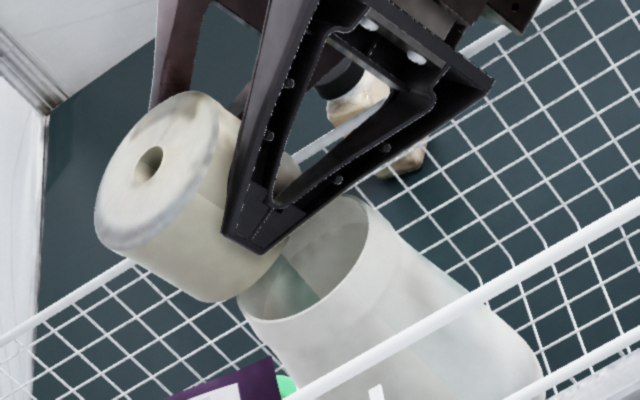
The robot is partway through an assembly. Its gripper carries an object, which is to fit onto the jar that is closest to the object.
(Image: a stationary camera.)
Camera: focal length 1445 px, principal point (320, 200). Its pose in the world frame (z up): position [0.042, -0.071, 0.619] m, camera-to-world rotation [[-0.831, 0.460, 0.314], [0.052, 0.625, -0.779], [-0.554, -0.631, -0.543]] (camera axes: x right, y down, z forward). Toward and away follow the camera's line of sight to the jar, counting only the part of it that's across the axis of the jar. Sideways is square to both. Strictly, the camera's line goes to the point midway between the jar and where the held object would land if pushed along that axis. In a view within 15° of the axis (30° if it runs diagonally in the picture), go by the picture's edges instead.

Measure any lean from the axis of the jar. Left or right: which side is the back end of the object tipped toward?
Left
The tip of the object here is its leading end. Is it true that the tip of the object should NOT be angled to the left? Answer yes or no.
no
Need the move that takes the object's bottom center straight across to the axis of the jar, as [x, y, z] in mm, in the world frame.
[-16.7, 19.7, 0.0]
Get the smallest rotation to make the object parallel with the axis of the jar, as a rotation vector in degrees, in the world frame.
[7, -9, 0]
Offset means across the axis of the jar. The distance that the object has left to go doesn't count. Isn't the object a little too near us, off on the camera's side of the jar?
No
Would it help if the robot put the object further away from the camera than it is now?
No
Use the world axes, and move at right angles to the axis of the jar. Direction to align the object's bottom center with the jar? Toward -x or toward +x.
-x
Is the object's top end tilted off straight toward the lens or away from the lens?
Toward the lens, 2.2 degrees.
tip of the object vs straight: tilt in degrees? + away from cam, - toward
+2.2°
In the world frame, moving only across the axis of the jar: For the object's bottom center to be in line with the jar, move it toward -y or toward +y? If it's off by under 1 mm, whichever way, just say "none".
+y
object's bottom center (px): (240, 225)
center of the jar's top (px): (302, 256)
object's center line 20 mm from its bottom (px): (190, 192)
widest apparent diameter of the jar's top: 165 px
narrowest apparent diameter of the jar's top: 92 px
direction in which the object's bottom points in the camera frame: [0.67, 0.47, 0.57]
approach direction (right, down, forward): [0.55, 0.63, 0.54]
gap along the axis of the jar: 5.9 mm
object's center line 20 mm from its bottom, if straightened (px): (199, 181)
